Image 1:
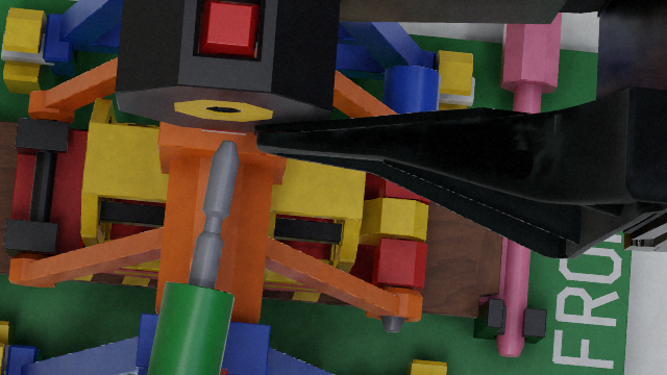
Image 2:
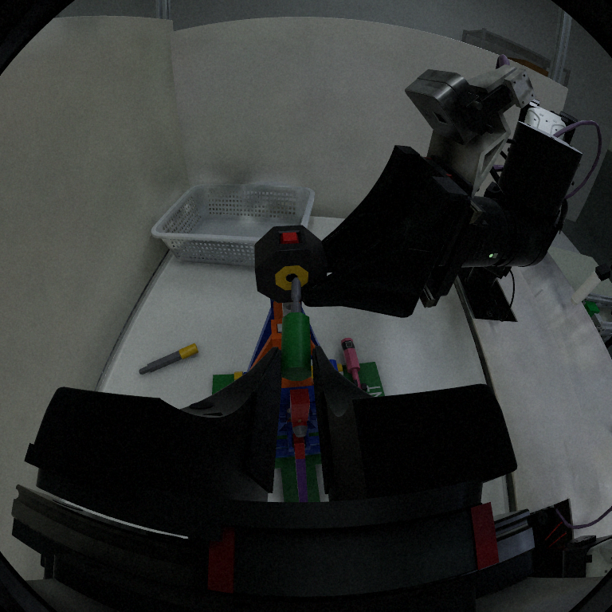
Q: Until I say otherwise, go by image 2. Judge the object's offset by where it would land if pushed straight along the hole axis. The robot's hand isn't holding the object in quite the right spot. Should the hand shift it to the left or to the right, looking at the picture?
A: It should shift it to the left.
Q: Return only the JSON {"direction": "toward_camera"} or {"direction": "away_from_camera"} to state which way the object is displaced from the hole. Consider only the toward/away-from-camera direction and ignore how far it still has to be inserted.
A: {"direction": "toward_camera"}
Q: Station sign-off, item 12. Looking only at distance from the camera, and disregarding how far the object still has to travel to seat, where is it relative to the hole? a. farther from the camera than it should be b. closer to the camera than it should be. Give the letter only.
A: b
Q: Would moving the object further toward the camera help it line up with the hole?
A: No
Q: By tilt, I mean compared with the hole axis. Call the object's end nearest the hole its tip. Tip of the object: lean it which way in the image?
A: Left
